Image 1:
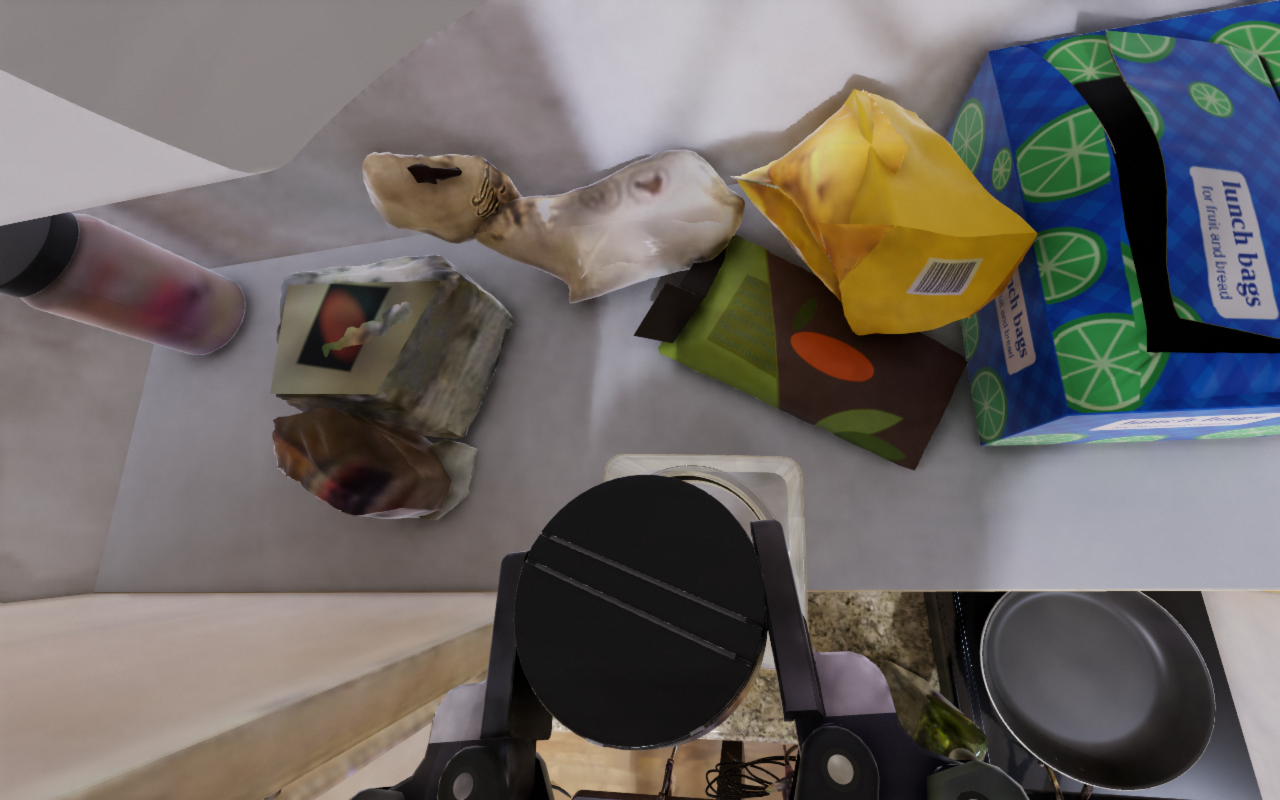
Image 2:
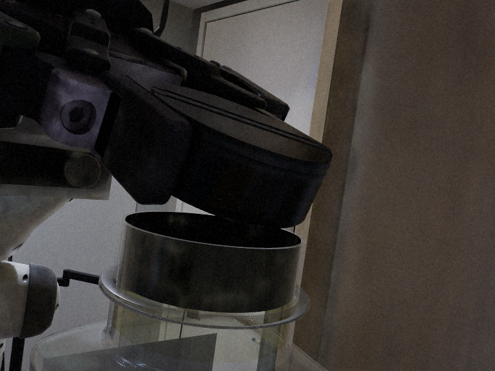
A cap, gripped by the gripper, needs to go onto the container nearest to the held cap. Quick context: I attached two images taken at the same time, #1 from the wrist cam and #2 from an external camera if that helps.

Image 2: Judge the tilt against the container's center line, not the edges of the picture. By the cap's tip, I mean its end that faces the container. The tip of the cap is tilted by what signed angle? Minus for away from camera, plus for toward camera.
-15°
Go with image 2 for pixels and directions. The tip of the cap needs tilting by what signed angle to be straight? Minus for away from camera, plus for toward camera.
+15°
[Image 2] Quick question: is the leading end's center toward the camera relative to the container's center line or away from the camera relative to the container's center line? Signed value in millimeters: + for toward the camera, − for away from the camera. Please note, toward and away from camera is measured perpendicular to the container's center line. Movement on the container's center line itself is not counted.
-12
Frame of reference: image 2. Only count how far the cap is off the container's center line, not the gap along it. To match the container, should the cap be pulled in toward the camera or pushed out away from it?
Pulled in
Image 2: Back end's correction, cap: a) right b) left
b
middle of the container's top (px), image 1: [684, 563]
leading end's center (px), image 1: [651, 609]
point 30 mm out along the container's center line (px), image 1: [668, 575]
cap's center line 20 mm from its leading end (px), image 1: [632, 590]
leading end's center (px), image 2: [220, 180]
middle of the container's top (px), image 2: [214, 226]
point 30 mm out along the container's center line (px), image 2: [229, 119]
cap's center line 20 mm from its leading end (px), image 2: [244, 119]
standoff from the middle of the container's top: 12 mm
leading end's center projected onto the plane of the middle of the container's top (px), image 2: [214, 220]
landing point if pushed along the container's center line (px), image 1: [659, 601]
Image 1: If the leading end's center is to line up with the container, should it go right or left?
right
